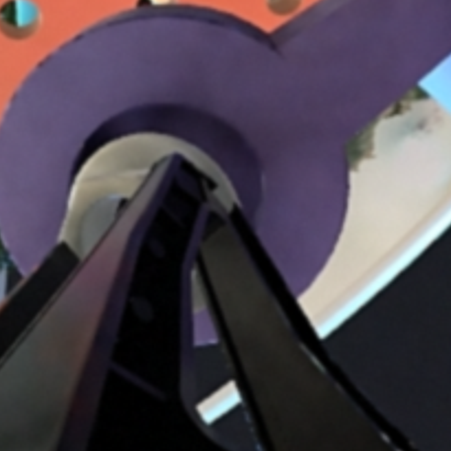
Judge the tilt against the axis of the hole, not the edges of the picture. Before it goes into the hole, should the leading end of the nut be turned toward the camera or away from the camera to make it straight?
toward
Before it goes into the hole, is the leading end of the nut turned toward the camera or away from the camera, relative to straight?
away
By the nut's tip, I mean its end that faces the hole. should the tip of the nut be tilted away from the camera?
no
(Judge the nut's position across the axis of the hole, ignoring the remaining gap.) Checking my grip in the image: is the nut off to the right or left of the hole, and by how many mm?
Left, 0.8 mm
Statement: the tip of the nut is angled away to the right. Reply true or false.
true
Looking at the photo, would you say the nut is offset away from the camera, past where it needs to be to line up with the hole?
Yes
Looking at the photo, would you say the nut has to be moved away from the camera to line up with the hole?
No
